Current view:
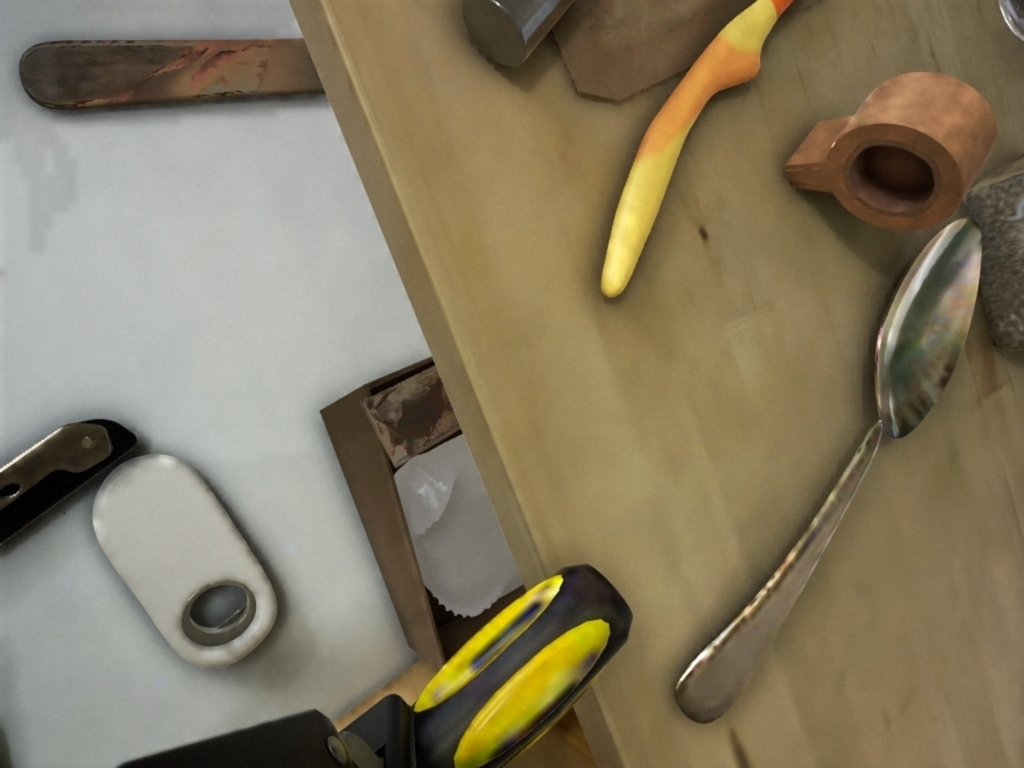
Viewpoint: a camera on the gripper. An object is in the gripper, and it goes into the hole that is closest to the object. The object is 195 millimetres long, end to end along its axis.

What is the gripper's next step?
Tilt the object's rear end 12° to the right, pivoting on its leading end. Shift the object 9.8 mm toward the viewer. Then slide it straight in.

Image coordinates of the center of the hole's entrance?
(890, 179)

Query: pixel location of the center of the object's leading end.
(610, 588)

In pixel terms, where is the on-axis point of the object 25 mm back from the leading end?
(537, 657)

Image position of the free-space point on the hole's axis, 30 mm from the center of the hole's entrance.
(846, 244)

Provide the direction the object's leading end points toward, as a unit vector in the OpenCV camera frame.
[0.75, -0.59, 0.29]

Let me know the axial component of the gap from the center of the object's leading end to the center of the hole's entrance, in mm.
152.8

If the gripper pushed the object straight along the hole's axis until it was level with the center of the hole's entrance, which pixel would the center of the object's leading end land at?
(875, 199)
